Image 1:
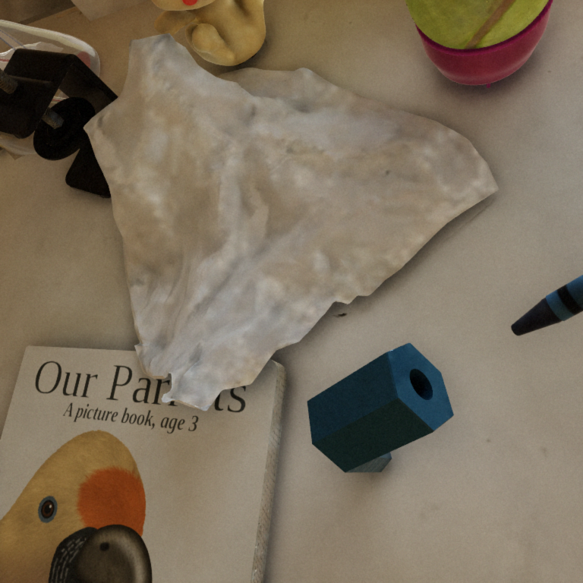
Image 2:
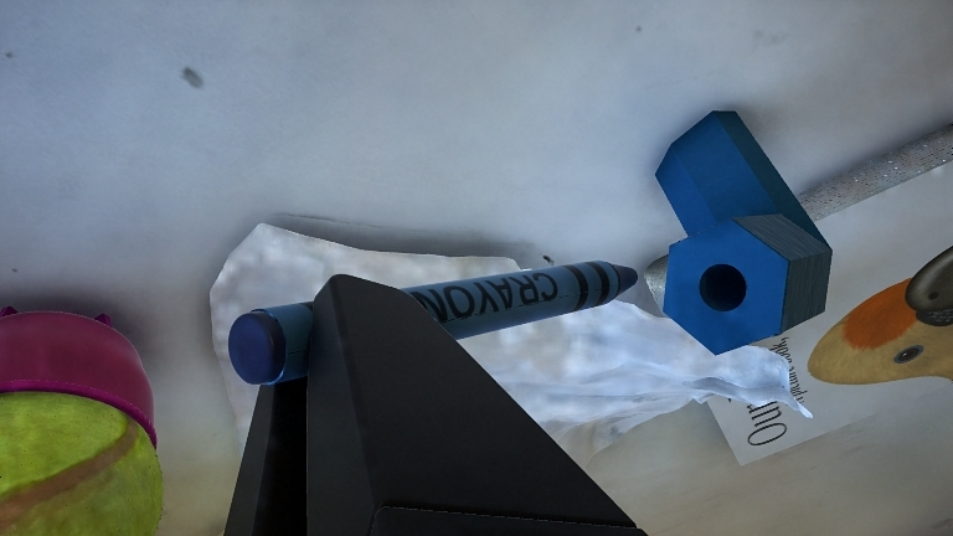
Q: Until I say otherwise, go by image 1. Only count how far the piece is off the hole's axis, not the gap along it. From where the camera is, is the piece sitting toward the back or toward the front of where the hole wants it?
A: back
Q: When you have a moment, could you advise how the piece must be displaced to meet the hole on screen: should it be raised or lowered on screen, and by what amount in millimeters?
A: Lowered, 0.7 mm
